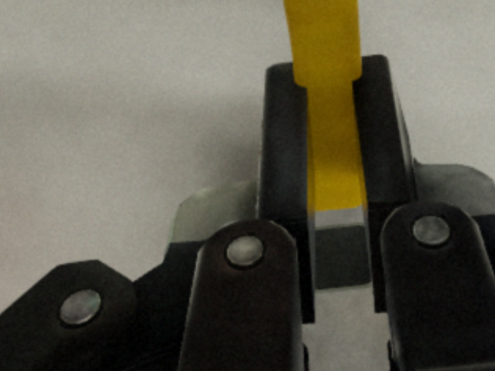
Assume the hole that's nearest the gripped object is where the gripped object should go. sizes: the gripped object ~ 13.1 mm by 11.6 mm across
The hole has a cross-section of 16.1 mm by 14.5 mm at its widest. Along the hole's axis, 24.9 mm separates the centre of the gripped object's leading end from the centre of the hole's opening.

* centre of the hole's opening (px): x=339, y=256
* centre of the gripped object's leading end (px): x=336, y=191
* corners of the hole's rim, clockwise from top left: x=304, y=230, x=370, y=224, x=377, y=284, x=306, y=290
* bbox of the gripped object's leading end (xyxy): [310, 166, 364, 217]
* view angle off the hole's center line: 41 degrees
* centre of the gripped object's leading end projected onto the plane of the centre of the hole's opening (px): x=342, y=280
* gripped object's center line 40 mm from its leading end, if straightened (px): x=325, y=12
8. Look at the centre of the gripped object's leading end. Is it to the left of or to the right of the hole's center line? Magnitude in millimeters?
0 mm
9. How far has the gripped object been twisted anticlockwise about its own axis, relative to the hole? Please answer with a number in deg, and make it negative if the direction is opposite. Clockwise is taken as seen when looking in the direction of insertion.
-2
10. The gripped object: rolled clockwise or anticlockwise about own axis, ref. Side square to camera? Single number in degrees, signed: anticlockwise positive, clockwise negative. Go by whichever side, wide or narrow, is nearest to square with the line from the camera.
-2
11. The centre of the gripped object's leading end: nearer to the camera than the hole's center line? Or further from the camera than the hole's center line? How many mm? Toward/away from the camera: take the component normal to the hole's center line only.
nearer, 6 mm
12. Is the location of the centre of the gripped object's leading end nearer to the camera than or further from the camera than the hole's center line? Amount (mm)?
nearer, 6 mm
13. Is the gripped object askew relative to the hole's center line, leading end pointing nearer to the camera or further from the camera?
further
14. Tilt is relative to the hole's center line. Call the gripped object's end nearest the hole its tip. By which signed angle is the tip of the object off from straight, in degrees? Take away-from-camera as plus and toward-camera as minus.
+3°
